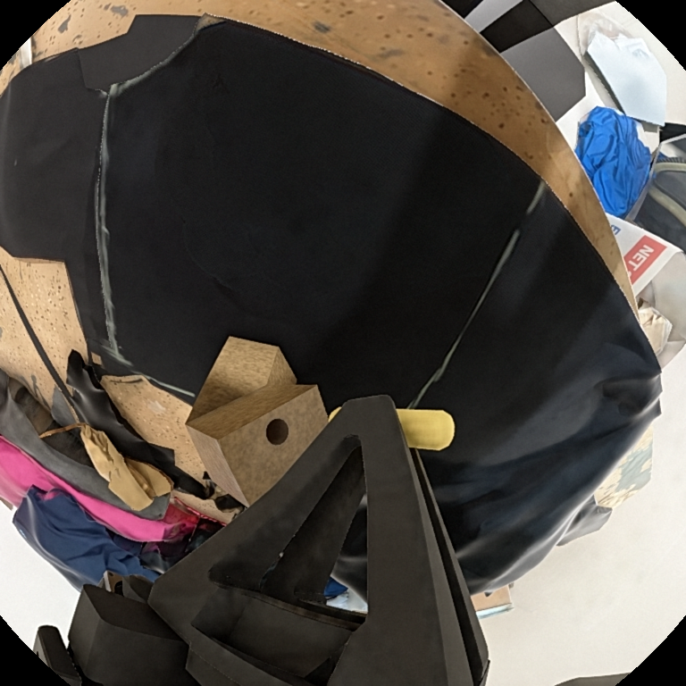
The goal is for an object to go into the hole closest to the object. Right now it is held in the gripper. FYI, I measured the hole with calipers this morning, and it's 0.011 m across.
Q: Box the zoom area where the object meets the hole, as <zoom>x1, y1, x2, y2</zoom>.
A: <zoom>240, 270, 450, 480</zoom>
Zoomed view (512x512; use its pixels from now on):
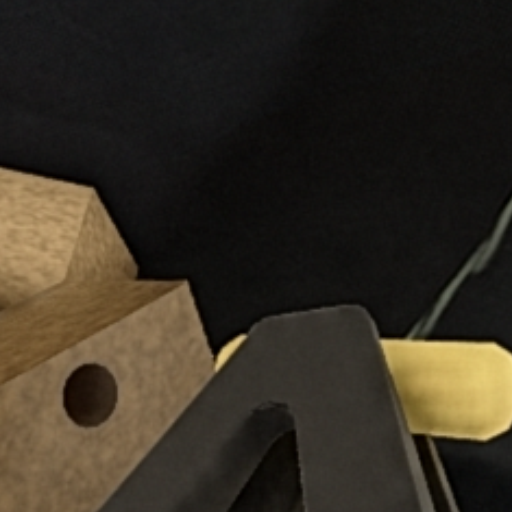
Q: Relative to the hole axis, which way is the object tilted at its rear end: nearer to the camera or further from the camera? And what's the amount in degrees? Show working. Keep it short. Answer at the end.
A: If it were straight, the object would be seen about 44° from end-on
It's seen about 51° from end-on
Its rear end leans 51 - 44 = 7° further from the camera, so its leading end points nearer to the camera
Final answer: 7 deg further
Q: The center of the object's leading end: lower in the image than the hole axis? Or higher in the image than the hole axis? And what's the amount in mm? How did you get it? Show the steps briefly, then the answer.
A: Leading end at [228, 369], hole at [90, 395]
Gap along the axis ≈ 32.5 mm
Pushed straight in, it lands at [95, 351]
Its miss has a component of 44.1 px toward the top of the picture
Scale that way ≈ 5.92 px/mm
Offset = 44.1 / 5.92 = 7.4 mm
Final answer: 7.4 mm higher
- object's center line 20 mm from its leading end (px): [359, 382]
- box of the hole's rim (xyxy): [62, 362, 117, 427]
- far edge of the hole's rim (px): [117, 400]
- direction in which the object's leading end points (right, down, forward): [-0.79, 0.07, 0.61]
